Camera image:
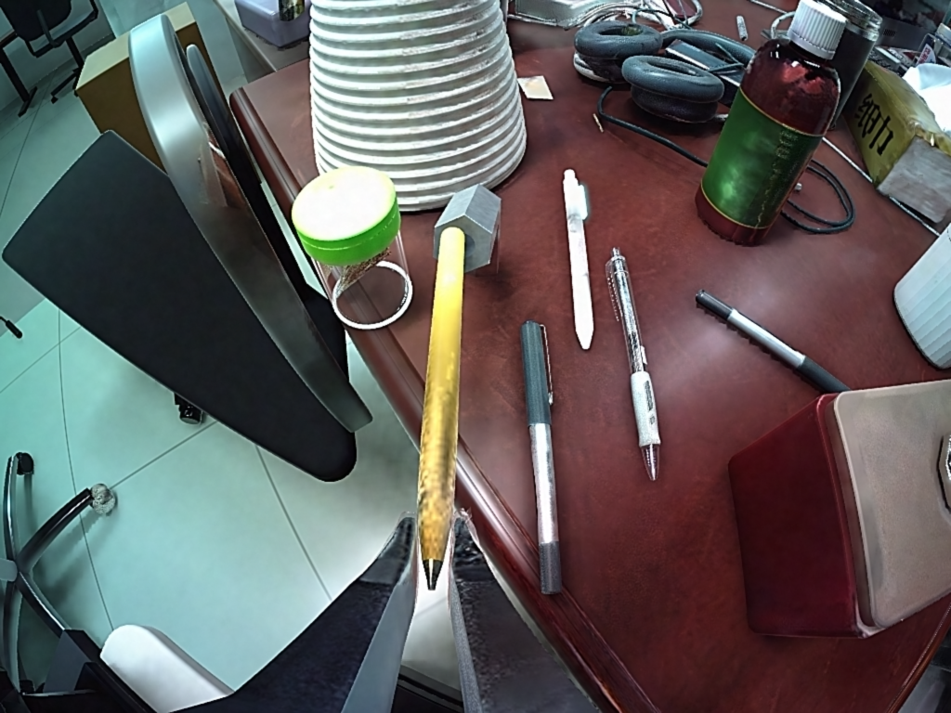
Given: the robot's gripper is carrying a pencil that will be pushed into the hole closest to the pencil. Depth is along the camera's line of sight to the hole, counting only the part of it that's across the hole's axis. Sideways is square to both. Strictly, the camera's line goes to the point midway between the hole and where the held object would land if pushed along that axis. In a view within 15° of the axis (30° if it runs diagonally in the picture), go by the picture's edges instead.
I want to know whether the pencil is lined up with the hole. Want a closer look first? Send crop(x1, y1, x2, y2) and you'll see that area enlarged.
crop(400, 200, 530, 330)
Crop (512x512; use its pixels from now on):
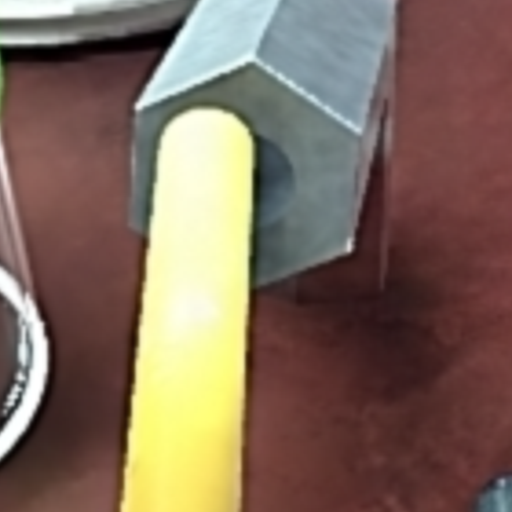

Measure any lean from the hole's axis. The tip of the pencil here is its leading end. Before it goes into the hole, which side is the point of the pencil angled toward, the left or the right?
It's angled toward the left.

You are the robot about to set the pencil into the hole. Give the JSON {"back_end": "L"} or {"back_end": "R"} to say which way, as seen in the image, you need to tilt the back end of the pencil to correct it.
{"back_end": "L"}

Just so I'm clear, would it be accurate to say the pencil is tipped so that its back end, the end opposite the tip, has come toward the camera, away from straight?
No

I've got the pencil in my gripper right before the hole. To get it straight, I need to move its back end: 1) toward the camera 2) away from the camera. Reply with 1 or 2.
1

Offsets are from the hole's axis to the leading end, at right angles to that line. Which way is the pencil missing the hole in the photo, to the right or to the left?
It's missing it to the left.

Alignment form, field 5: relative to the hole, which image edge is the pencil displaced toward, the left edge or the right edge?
Left edge

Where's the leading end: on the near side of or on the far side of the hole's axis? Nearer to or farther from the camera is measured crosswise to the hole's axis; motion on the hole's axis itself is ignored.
near side

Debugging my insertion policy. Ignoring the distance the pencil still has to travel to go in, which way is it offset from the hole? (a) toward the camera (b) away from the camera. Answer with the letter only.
a
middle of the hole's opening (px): x=243, y=181
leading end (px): x=207, y=149
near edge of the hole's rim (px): x=262, y=136
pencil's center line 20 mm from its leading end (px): x=198, y=265
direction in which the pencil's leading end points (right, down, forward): [0.00, -0.74, 0.68]
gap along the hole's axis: 3 mm
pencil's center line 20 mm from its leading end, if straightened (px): x=172, y=224
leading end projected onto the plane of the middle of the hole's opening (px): x=211, y=139
